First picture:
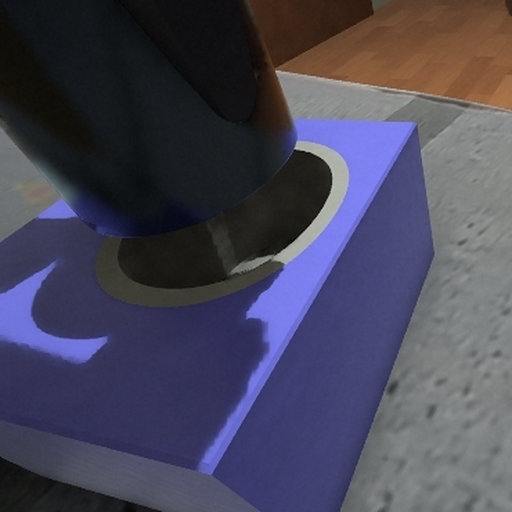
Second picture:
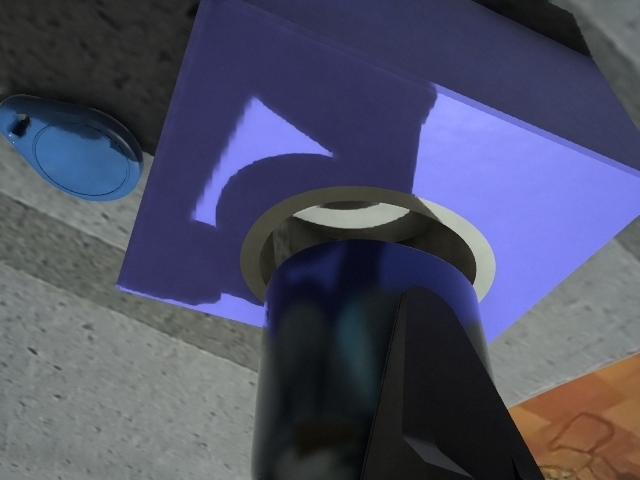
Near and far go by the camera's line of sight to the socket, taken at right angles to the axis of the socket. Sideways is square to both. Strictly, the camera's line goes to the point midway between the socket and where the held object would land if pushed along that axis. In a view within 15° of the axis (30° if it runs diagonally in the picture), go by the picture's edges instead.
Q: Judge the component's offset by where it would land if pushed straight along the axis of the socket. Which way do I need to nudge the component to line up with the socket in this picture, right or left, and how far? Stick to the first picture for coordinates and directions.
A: Right, 1.5 mm

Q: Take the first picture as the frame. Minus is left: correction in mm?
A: 1.5 mm
